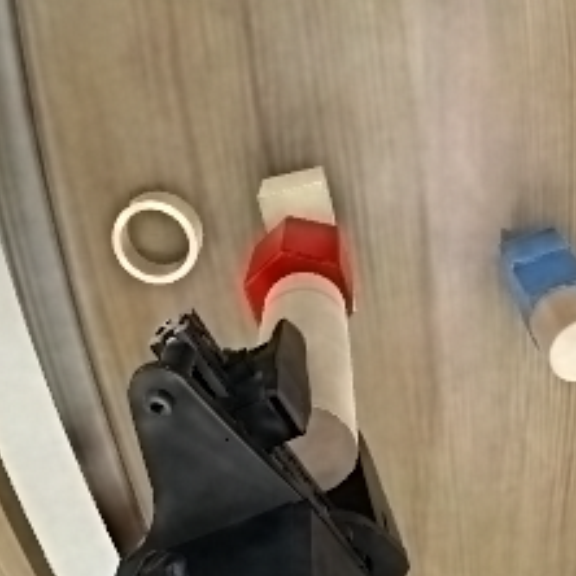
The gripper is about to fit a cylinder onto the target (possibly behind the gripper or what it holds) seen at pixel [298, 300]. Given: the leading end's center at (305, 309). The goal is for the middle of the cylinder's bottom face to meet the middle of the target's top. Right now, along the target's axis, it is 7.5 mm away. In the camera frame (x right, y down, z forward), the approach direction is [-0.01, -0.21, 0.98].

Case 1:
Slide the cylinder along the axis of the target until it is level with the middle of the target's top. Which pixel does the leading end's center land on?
(305, 300)
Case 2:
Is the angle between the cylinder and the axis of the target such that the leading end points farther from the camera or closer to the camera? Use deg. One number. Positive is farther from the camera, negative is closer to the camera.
+3.7
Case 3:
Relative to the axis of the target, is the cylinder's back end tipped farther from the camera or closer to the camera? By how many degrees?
3.7° closer
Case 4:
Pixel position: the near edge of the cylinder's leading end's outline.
(307, 271)
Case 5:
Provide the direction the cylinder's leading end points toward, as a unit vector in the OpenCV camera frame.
[-0.01, -0.15, 0.99]
